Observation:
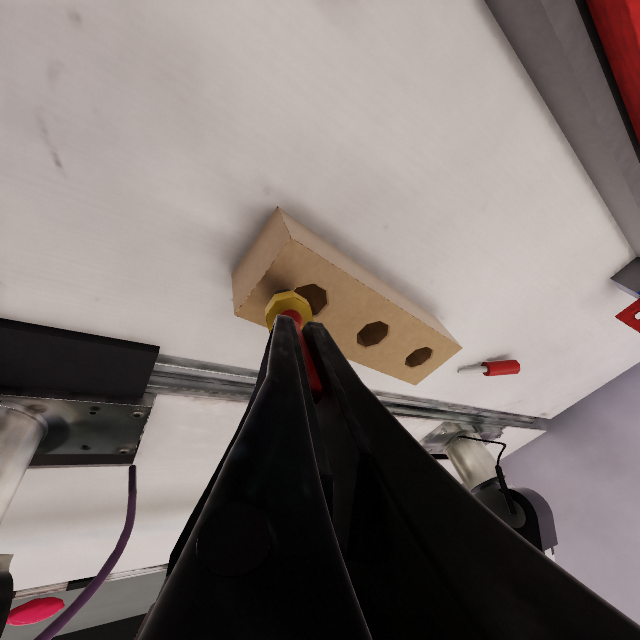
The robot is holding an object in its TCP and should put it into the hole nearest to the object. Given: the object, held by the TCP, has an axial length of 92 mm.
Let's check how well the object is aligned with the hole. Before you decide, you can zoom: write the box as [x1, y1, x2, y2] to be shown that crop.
[200, 250, 360, 410]
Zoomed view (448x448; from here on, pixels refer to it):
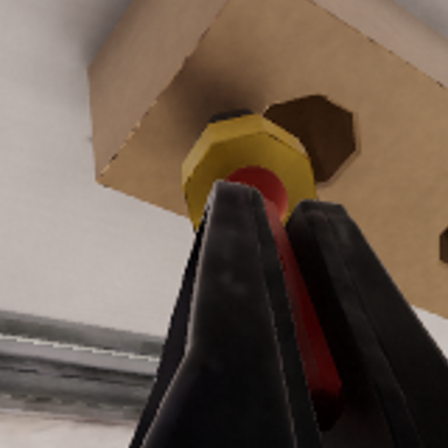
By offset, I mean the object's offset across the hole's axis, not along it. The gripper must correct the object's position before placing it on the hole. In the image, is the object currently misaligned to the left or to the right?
To the left
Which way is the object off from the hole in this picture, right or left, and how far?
Left, 12 mm
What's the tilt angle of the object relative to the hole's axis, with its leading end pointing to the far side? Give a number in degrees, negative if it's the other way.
23
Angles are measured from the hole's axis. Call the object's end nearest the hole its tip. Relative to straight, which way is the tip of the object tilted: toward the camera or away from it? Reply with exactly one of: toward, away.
away
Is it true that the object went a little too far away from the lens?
No
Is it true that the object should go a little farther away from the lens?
Yes
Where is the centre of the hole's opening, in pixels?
(301, 147)
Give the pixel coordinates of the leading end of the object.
(238, 149)
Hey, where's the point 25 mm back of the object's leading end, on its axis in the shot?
(249, 188)
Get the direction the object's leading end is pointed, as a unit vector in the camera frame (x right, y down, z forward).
[-0.19, -0.32, 0.93]
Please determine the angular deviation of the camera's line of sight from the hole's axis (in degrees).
40
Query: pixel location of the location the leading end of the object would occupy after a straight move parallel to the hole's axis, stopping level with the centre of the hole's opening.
(232, 130)
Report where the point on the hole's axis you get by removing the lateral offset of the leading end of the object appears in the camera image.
(309, 166)
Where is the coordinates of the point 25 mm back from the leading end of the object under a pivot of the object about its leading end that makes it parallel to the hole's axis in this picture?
(263, 234)
